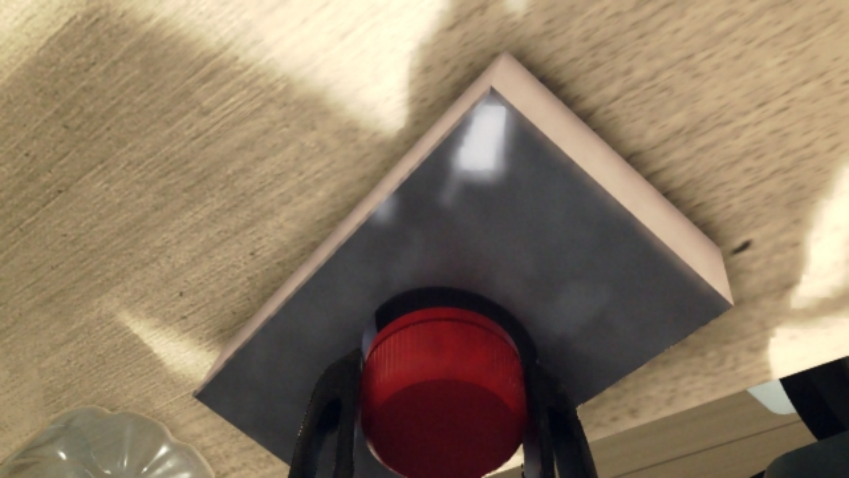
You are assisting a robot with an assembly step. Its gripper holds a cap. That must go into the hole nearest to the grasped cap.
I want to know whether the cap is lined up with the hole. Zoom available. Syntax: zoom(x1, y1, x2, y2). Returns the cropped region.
zoom(260, 138, 600, 478)
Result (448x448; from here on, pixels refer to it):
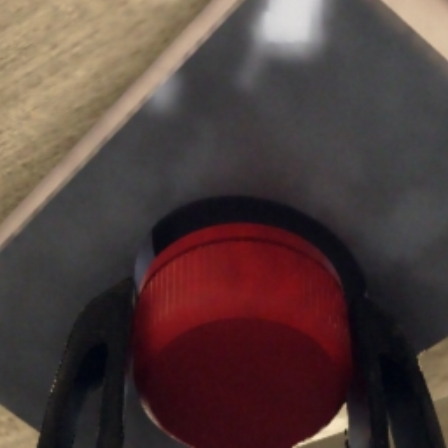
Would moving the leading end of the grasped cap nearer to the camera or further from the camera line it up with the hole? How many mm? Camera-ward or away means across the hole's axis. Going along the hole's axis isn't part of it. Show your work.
Leading end at (241, 305), hole at (248, 293)
Gap along the axis ≈ 5.0 mm
Pushed straight in, it lands at (247, 284)
Its miss has a component of 8.4 px nearer to the camera
Scale that way ≈ 4.94 px/mm
Offset = 8.4 / 4.94 = 1.7 mm
=> Further, 1.7 mm
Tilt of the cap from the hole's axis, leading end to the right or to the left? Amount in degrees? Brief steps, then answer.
Leading end at (241, 305)
10 mm back along its center line: (242, 353)
If it were straight, that would be at (227, 352)
The difference has a component of 14.2 px to the right
At about 7.14 px/mm, that's 14.2 / 7.14 = 2.0 mm
Its tail end leans asin(2.0 / 10) = 12° that way, so its leading end points to the left
=> Left, 12 degrees
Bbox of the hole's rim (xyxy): [135, 195, 368, 380]
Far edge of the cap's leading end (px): (221, 378)
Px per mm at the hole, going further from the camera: 4.9
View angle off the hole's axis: 41 degrees
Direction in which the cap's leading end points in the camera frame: [0.01, -0.52, 0.85]
